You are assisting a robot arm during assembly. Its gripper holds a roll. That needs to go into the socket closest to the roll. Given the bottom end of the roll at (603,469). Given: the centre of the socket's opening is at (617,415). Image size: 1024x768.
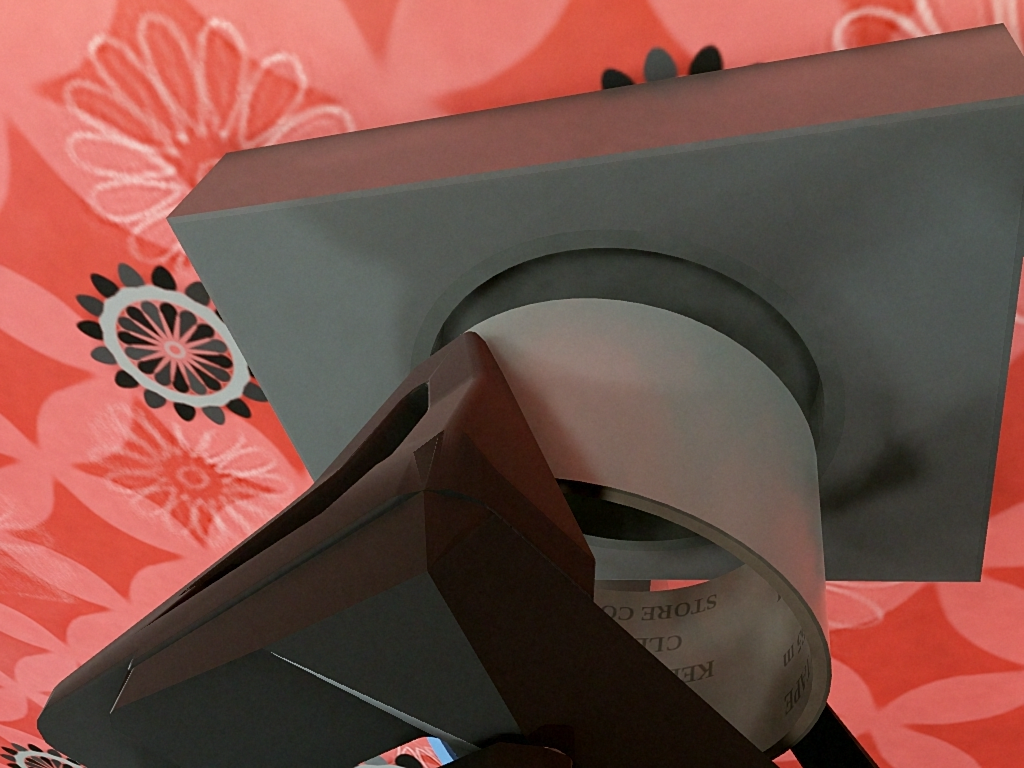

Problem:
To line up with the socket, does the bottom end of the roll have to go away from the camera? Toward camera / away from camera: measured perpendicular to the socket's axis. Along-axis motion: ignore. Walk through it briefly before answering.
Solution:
Leading end at (603,469), socket at (617,415)
Gap along the axis ≈ 17.8 mm
Pushed straight in, it lands at (612,410)
Its miss has a component of 4.5 px towards the camera
Scale that way ≈ 3.3 px/mm
Offset = 4.5 / 3.3 = 1.4 mm
Answer: yes

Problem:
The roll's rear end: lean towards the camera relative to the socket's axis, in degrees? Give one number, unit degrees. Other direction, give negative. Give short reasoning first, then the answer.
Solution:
If it were straight, the roll would be seen about 47° from end-on
It's seen about 45° from end-on
Its rear end leans 47 - 45 = 2° towards the camera, so its leading end points away from the camera
Answer: 2

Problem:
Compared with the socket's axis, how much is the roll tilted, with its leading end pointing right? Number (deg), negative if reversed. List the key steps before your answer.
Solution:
Leading end at (603,469)
20 mm back along its center line: (589,542)
If it were straight, that would be at (590,546)
The difference has a component of 2.4 px left
At about 5.37 px/mm, that's 2.4 / 5.37 = 0.4 mm
Its rear end leans asin(0.4 / 20) = 1° that way, so its leading end points right
Answer: 1

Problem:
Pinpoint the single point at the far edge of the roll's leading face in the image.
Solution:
(583,593)

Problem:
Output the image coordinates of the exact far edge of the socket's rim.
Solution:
(597,537)

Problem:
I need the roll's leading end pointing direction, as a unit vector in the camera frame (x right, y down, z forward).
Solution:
[0.21, -0.62, 0.76]

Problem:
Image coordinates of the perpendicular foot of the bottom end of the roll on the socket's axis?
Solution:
(608,474)
